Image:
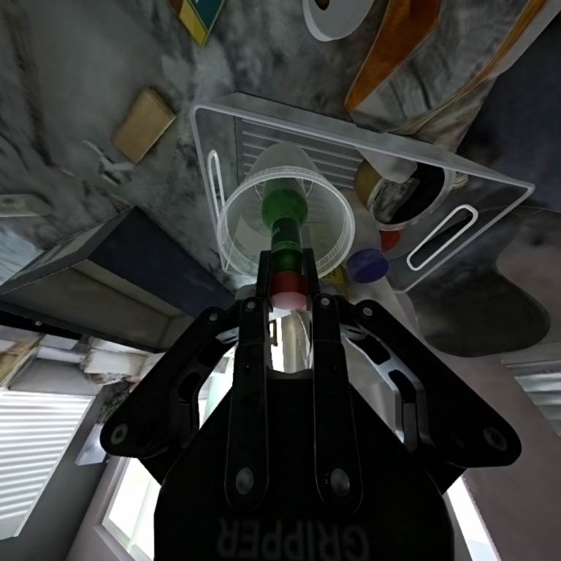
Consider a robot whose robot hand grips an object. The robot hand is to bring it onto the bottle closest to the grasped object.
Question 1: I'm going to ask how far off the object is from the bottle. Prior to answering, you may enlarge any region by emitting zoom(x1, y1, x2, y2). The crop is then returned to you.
zoom(240, 240, 340, 340)
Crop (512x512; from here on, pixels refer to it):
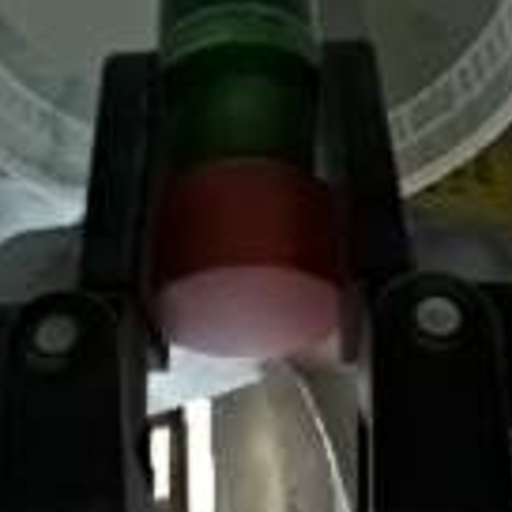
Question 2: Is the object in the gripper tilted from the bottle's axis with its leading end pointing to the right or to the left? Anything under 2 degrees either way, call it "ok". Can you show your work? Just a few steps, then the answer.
Leading end at (244, 215)
10 mm back along its center line: (247, 283)
If it were straight, that would be at (247, 282)
The difference has a component of 0.1 px to the left
At about 8.45 px/mm, that's 0.1 / 8.45 = 0.0 mm
Its rear end leans asin(0.0 / 10) = 0° that way
Answer: ok
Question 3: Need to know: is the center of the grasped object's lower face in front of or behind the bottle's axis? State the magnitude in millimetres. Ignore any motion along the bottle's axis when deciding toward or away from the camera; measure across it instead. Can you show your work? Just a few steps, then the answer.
Leading end at (244, 215), bottle at (243, 201)
Gap along the axis ≈ 5.4 mm
Pushed straight on, it lands at (243, 182)
Its miss has a component of 18.4 px toward the viewer
Scale that way ≈ 4.84 px/mm
Offset = 18.4 / 4.84 = 3.8 mm
Answer: 3.8 mm in front
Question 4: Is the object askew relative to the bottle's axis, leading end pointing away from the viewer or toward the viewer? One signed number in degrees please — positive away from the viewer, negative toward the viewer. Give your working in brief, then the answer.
If it were straight, the object would be seen about 52° from end-on
It's seen about 54° from end-on
Its rear end leans 54 - 52 = 2° away from the viewer, so its leading end points toward the viewer
Answer: -2
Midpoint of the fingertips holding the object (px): (240, 91)
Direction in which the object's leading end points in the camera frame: [0.00, -0.80, 0.60]
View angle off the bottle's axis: 51 degrees
